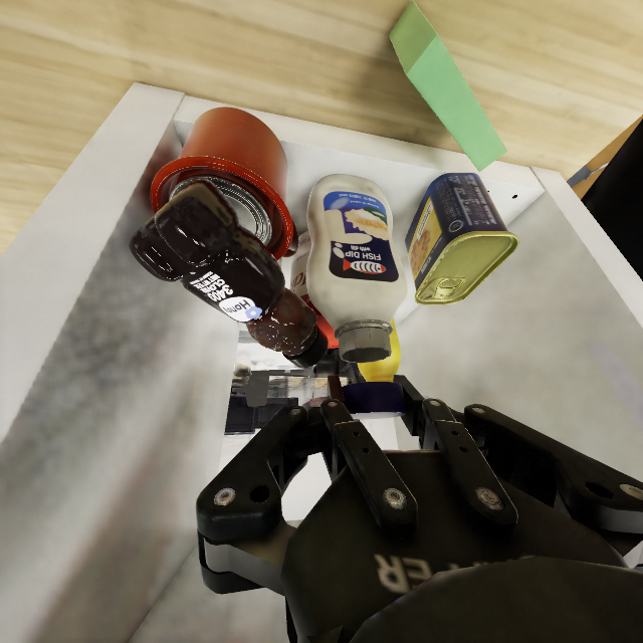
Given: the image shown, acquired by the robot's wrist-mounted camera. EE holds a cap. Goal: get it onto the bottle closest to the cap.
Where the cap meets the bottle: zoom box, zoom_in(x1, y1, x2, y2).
zoom_in(310, 320, 440, 450)
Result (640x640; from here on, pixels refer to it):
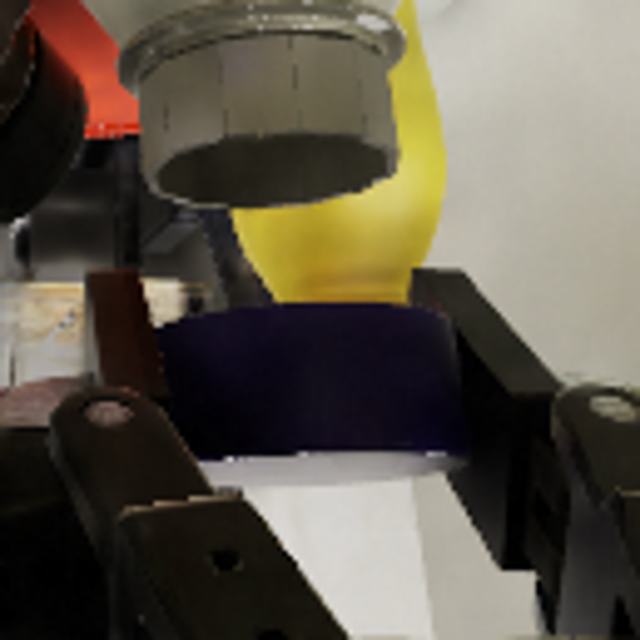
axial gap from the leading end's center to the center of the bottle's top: 21.2 mm
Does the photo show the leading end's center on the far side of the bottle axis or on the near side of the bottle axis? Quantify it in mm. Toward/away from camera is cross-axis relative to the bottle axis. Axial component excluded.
Hard to tell from this view: probably between 2.0 mm to the near side and 8.0 mm to the far side. I'd look again from closer, or from another side.
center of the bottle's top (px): (270, 174)
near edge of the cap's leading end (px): (286, 297)
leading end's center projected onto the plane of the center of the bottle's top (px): (273, 178)
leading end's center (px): (289, 334)
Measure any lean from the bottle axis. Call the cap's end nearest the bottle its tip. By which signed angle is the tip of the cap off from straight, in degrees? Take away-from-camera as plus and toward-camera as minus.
+2°
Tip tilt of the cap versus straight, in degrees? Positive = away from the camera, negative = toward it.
+2°
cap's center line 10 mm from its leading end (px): (297, 414)
